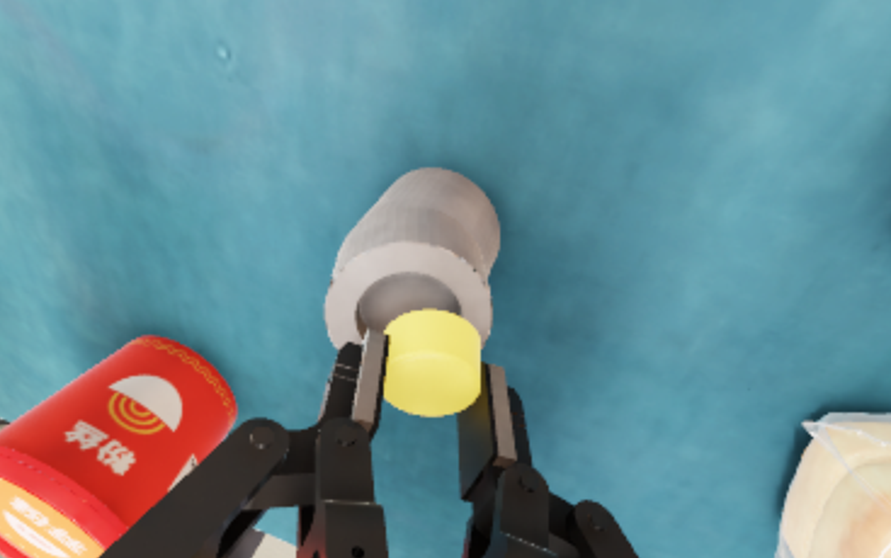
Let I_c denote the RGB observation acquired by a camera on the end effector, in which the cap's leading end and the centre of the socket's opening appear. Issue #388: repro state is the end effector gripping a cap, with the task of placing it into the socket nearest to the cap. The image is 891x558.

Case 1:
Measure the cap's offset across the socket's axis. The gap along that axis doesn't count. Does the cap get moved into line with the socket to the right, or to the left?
left
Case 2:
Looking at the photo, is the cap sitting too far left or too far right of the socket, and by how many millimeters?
Too far right, 7.5 mm
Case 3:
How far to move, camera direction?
2.0 mm away from the camera.
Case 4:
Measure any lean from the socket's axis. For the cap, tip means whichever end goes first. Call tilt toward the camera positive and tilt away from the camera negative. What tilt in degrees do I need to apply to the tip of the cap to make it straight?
-13°
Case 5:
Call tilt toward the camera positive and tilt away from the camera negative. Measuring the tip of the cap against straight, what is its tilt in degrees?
+13°
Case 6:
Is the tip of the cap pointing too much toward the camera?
Yes
